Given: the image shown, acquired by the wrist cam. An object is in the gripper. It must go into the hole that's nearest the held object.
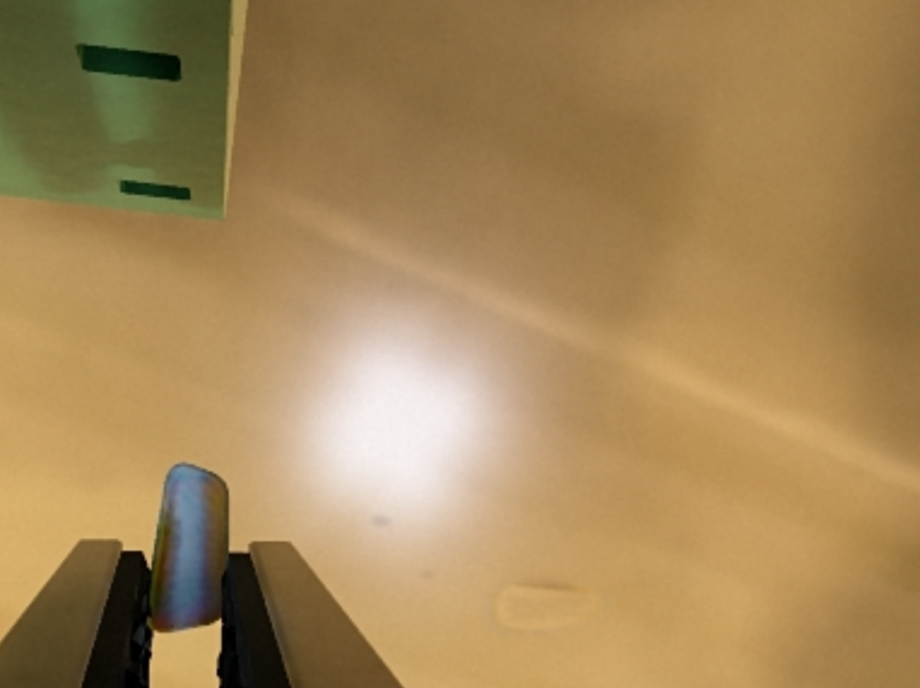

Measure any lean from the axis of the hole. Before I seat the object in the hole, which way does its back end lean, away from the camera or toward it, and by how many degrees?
Toward the camera, by 7 degrees.
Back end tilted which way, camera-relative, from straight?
Toward the camera.
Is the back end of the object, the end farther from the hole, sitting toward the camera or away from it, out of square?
Toward the camera
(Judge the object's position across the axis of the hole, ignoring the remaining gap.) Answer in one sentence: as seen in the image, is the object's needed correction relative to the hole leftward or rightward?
Its needed correction is leftward.
